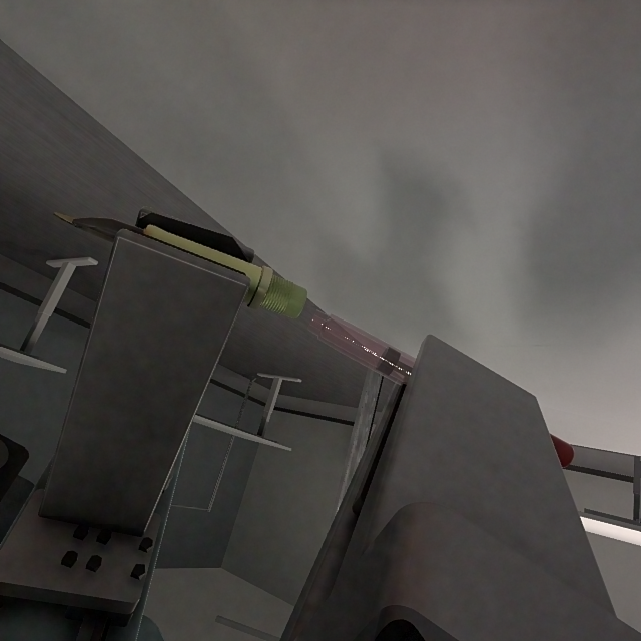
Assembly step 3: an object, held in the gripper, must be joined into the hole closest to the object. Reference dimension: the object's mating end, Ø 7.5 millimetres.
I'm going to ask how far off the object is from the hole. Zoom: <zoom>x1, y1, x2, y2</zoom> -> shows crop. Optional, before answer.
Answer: <zoom>280, 240, 420, 380</zoom>
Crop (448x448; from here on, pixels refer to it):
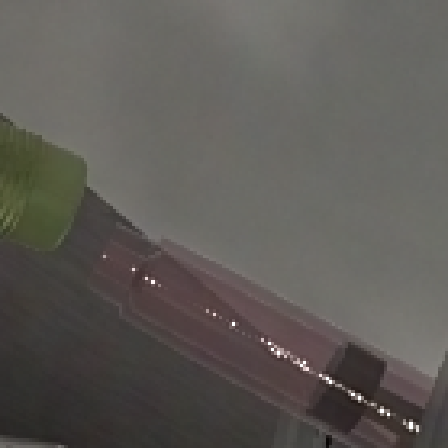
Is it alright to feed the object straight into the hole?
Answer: Not yet. Swing the object's rear end 7° toward the top of the picture and 17° further from the camera, pivoting on its leading end. Move the object 2.6 mm toward the top of the picture and 6.7 mm further from the camera. Then push it straight in.
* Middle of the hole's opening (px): (66, 205)
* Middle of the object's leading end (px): (102, 255)
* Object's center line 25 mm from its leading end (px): (387, 409)
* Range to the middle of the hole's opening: 11.5 cm
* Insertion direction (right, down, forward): [-0.90, -0.35, -0.28]
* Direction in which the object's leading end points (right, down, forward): [-0.88, -0.48, 0.02]
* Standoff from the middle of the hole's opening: 2.5 mm
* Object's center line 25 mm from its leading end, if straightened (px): (375, 361)
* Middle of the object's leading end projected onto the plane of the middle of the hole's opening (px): (73, 244)
